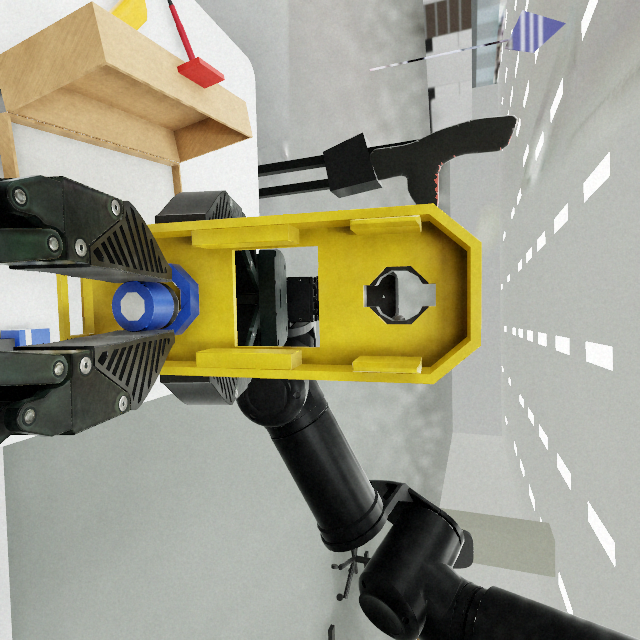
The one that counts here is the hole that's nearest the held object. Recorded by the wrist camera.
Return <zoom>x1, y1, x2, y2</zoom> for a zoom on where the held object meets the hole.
<zoom>110, 240, 230, 360</zoom>
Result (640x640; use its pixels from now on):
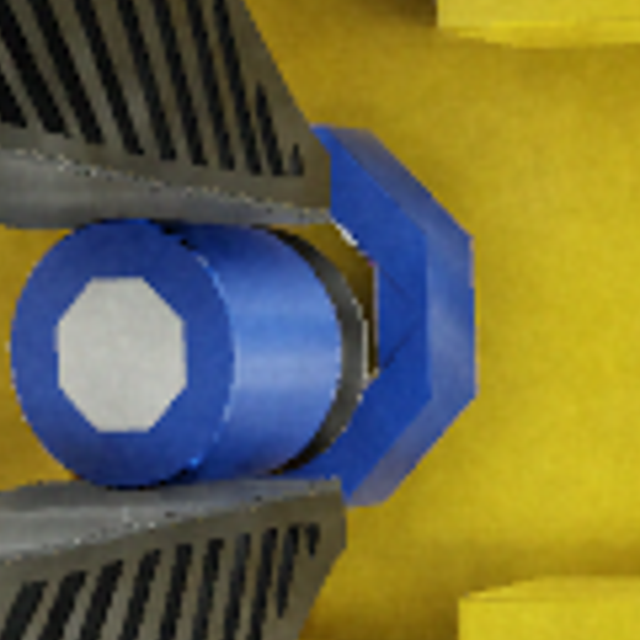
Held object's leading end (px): (274, 350)
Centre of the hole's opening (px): (260, 318)
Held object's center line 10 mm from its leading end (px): (199, 352)
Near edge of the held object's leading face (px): (376, 346)
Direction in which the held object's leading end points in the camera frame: [0.27, -0.05, 0.96]
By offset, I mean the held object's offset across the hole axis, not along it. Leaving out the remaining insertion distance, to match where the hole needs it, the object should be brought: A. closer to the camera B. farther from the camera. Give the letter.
B
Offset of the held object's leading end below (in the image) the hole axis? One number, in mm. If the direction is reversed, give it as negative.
2.9
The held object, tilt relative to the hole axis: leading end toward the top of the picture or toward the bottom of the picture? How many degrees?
0.8° down
